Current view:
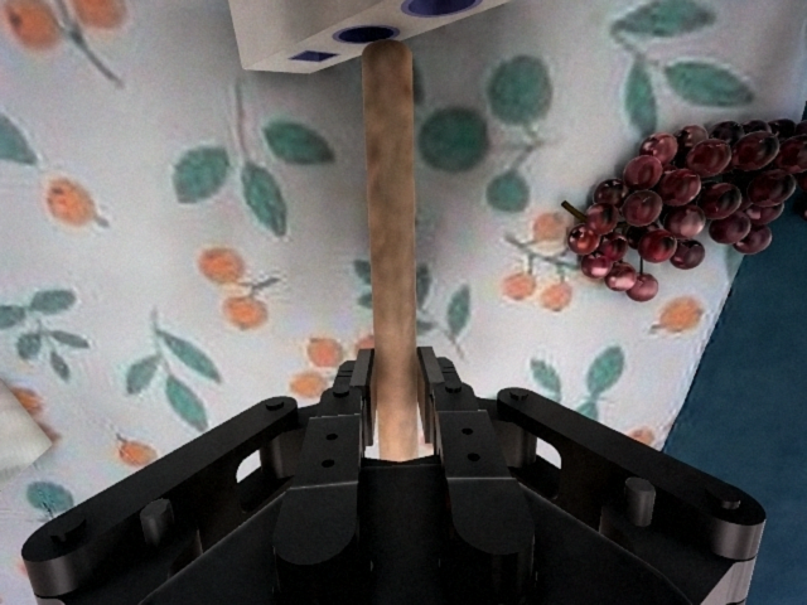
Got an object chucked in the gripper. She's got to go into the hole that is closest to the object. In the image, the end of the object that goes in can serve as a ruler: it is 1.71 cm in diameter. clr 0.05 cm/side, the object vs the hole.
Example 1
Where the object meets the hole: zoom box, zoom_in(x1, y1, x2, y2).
zoom_in(220, 0, 470, 250)
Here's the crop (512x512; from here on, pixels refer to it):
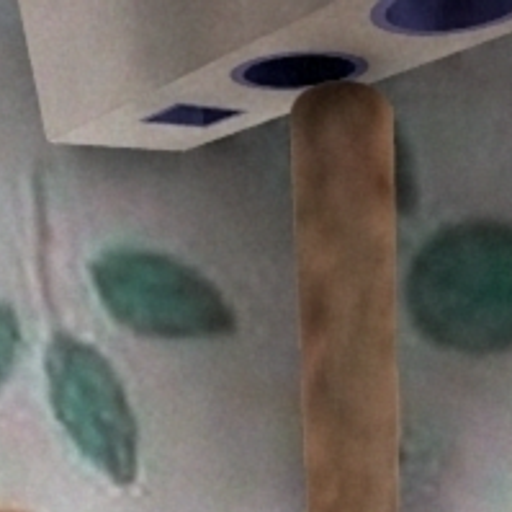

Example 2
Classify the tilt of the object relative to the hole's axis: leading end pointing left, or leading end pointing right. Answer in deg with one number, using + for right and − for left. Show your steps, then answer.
Leading end at (340, 88)
50 mm back along its center line: (350, 406)
If it were straight, that would be at (365, 403)
The difference has a component of 15.4 px left
At about 5.43 px/mm, that's 15.4 / 5.43 = 2.8 mm
Its rear end leans asin(2.8 / 50) = 3° that way, so its leading end points right
Answer: 3

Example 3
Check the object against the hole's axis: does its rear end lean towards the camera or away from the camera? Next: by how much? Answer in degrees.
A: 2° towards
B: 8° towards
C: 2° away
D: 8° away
B

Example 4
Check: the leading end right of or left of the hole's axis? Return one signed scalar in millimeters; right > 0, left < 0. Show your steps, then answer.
Leading end at (340, 88), hole at (299, 72)
Gap along the axis ≈ 2.1 mm
Pushed straight in, it lands at (339, 72)
Its miss has a component of 39.5 px right
Scale that way ≈ 6.2 px/mm
Offset = 39.5 / 6.2 = 6.4 mm
Answer: 6.4

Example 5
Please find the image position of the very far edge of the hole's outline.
(302, 86)

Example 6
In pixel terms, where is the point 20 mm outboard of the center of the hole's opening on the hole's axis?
(313, 213)

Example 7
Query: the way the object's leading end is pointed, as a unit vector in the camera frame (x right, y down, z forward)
[-0.02, -0.97, -0.25]

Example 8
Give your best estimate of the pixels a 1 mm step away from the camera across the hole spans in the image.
1.7

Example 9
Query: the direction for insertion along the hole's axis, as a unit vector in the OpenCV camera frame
[-0.08, -0.92, -0.38]

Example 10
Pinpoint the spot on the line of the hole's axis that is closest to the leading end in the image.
(301, 87)
